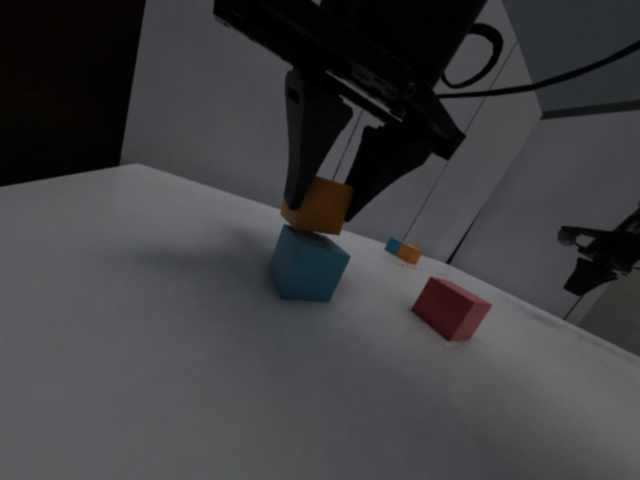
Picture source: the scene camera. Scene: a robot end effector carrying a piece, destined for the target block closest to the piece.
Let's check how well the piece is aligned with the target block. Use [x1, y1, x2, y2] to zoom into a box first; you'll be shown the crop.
[230, 140, 360, 270]
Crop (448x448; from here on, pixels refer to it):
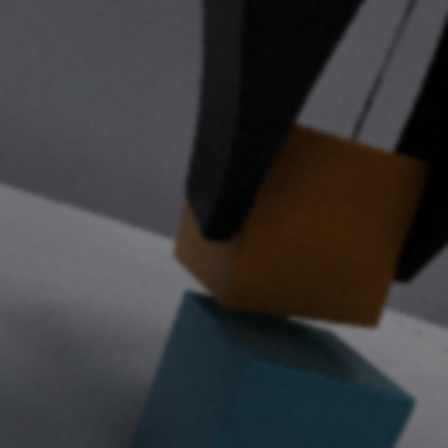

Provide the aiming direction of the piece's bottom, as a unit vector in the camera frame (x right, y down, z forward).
[-0.27, 0.92, 0.28]

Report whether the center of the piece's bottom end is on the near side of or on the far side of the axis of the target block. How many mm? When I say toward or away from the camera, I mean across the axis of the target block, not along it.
Unclear from this view: somewhere between 15.0 mm to the far side and 30.0 mm to the far side. I'd look again from closer, or from another side.

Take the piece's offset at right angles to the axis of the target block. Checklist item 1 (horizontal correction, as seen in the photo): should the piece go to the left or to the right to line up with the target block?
Right

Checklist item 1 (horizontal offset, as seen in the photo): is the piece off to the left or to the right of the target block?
Left

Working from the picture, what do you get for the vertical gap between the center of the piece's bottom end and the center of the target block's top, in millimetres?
3.6 mm

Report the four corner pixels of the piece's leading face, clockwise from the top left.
(170, 256), (304, 279), (378, 330), (223, 309)

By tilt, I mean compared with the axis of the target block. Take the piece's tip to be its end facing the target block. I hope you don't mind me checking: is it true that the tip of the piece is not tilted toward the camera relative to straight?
Yes

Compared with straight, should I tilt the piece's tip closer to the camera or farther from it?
Closer to the camera.

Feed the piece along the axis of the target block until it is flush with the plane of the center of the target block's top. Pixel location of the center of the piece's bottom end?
(265, 305)

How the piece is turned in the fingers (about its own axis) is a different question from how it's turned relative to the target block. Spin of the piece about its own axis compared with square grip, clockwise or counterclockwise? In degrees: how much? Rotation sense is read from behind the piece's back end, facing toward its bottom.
counterclockwise, 1°

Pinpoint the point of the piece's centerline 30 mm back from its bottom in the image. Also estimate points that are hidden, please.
(303, 172)

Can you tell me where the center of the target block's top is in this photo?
(297, 340)

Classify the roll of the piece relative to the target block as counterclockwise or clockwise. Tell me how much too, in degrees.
counterclockwise, 1°

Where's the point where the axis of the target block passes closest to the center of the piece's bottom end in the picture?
(303, 325)

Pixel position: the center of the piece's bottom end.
(270, 292)

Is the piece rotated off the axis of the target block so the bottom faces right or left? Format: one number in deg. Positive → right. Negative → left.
6

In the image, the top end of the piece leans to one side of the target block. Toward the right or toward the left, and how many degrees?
Toward the left, 6°

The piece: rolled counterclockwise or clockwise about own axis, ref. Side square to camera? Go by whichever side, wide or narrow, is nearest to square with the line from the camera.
counterclockwise
